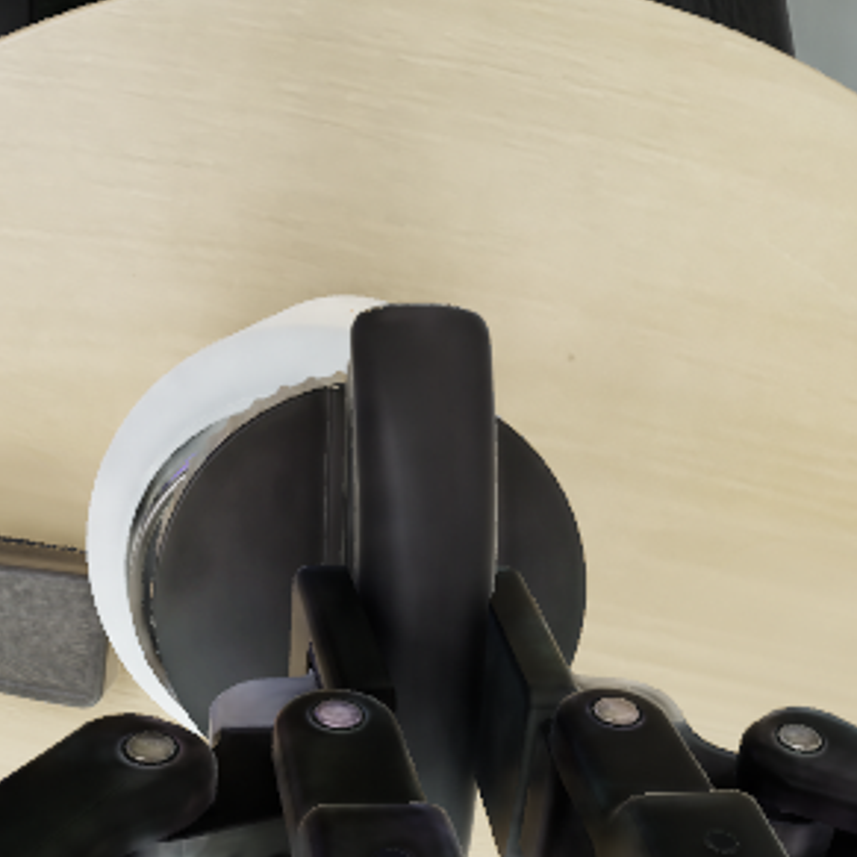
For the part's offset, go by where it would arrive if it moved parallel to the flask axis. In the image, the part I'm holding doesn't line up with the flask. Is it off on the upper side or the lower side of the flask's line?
upper

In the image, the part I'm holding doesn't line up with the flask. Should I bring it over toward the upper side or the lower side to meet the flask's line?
lower

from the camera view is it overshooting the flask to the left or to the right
to the right

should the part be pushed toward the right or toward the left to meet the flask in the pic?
toward the left

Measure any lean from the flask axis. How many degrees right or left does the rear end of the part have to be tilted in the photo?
8.7° left.
